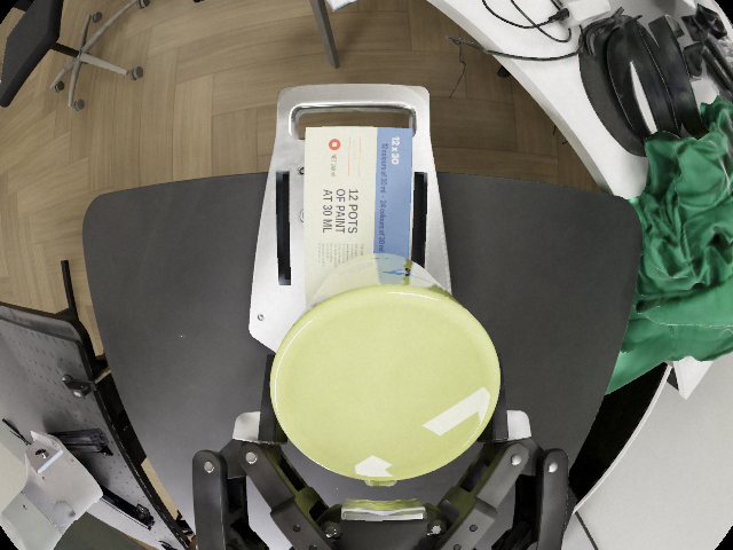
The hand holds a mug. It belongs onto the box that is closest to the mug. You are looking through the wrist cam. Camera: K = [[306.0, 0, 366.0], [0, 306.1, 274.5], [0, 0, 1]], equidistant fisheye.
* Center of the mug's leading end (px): (379, 320)
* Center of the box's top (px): (355, 277)
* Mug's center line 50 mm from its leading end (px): (382, 352)
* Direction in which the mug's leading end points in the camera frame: [0.01, -0.17, 0.99]
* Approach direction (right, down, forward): [0.01, -0.23, 0.97]

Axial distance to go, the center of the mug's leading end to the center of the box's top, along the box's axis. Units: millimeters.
Unclear when looking along the axis: roughly 16 to 38 mm. A look from the side would settle it.
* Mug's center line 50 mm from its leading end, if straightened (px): (382, 358)

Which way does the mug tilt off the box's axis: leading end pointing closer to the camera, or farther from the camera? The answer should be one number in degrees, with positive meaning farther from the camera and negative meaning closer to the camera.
4

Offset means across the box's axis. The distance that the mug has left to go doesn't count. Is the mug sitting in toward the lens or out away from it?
out

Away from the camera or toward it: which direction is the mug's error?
Away from the camera.
